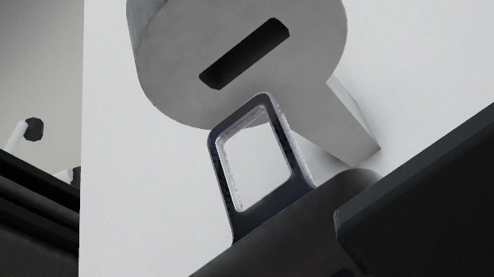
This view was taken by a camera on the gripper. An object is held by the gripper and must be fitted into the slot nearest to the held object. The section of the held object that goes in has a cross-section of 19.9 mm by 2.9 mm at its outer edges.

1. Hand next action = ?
Swing the object's rear end 5 degrees farther from the camera, pivoting on its leading end. Shift the object 6.2 mm right. Then guide it straight in.

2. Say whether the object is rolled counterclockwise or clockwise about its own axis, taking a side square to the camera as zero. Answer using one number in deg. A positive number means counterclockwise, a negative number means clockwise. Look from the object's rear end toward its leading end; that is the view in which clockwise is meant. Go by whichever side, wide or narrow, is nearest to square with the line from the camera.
23

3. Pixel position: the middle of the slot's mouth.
(244, 55)

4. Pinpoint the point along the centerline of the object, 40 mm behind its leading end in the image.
(285, 242)

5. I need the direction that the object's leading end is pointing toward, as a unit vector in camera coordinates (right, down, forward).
[-0.17, -0.61, 0.78]

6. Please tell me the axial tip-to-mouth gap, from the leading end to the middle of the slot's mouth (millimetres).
17.7 mm

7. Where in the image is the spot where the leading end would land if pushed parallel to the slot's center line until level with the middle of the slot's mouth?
(221, 65)

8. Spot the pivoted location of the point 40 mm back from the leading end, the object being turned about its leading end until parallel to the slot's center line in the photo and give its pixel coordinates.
(285, 254)
